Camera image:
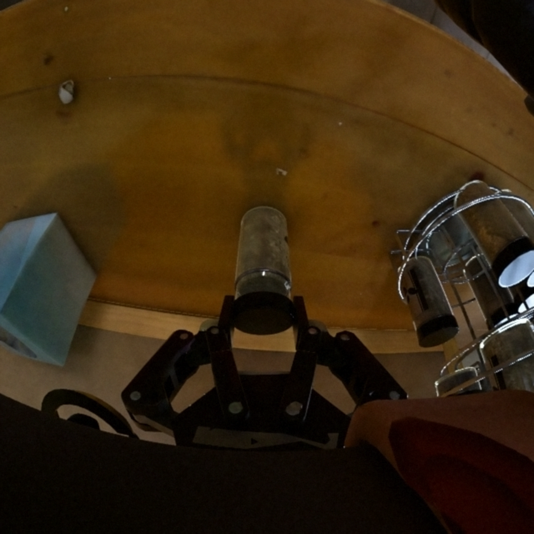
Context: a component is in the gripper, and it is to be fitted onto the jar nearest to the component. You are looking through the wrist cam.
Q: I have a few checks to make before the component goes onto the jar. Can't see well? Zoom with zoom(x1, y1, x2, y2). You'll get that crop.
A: zoom(210, 250, 310, 350)
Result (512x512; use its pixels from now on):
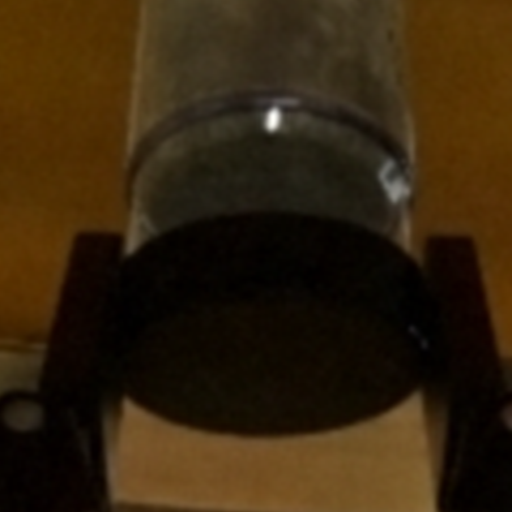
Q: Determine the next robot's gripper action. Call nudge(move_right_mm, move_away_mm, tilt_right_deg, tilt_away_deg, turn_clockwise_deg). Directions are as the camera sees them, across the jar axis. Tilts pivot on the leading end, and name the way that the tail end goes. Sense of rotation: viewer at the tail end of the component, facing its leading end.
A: nudge(0.0, -2.4, -1, -4, 0)
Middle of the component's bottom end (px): (268, 295)
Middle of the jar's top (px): (268, 260)
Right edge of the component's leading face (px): (425, 294)
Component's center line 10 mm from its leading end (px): (269, 359)
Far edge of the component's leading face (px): (267, 366)
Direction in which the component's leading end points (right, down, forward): [-0.02, -0.79, 0.61]
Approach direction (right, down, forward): [0.00, -0.75, 0.66]
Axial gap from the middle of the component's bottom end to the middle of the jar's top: 4 mm
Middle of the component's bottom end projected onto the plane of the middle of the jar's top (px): (268, 269)
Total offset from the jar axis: 2 mm
